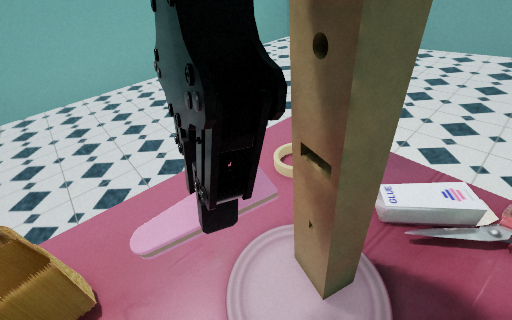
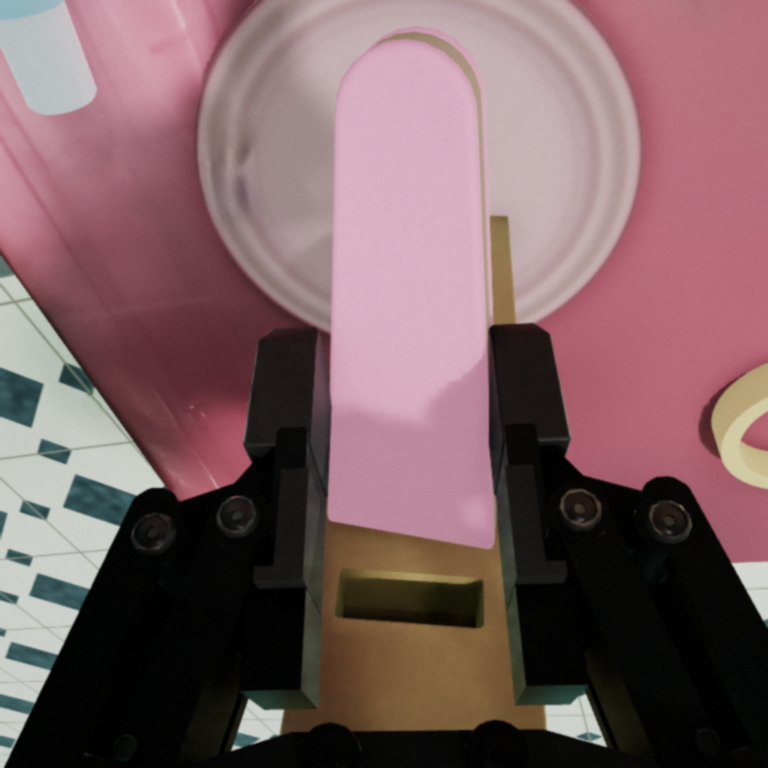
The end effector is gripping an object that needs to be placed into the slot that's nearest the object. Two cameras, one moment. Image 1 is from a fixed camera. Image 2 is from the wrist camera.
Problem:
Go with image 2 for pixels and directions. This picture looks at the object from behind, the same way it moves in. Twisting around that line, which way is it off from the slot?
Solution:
Clockwise.
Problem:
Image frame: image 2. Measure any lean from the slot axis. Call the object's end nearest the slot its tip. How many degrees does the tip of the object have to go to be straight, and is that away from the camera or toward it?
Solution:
8°, away from the camera
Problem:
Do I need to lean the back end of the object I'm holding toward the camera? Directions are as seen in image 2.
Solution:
Yes.
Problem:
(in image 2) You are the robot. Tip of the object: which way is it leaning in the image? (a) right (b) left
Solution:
a
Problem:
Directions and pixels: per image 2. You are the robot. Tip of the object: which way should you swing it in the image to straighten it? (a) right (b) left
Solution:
b
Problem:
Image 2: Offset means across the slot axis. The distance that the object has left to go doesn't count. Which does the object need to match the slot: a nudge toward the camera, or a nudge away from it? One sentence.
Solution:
It needs a nudge away from the camera.
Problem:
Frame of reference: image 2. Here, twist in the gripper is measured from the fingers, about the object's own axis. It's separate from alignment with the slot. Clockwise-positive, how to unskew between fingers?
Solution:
-14°
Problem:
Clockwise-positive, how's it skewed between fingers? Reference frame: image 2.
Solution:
+14°
